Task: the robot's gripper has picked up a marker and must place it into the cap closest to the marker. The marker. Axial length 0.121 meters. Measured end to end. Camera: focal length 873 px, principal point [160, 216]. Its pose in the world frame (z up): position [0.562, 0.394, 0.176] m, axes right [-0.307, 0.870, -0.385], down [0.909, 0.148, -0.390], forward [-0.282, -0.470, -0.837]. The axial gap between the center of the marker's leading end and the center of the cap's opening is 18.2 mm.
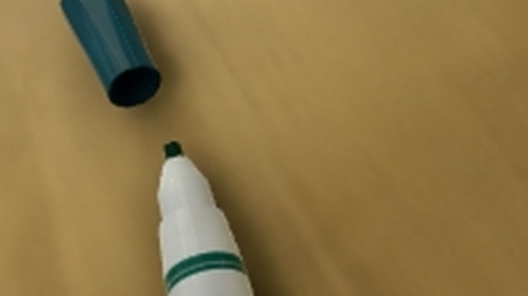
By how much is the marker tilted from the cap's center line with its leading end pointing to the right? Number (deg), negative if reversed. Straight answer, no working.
10
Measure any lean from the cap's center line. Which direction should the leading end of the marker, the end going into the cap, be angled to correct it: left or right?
left
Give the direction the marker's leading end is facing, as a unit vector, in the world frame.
[-0.84, -0.54, -0.07]
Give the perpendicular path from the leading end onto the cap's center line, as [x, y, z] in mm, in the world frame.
[1.1, -1.2, 3.1]
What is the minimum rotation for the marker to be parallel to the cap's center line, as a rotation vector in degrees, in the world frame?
[-3, 3, 10]
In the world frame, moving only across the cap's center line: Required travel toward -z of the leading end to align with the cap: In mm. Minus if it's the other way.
-3
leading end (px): [172, 142]
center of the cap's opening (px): [134, 87]
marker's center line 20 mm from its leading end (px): [189, 209]
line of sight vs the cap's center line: 49°
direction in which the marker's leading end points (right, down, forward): [-0.19, -0.81, 0.55]
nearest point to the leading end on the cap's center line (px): [161, 139]
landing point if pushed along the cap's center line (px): [145, 90]
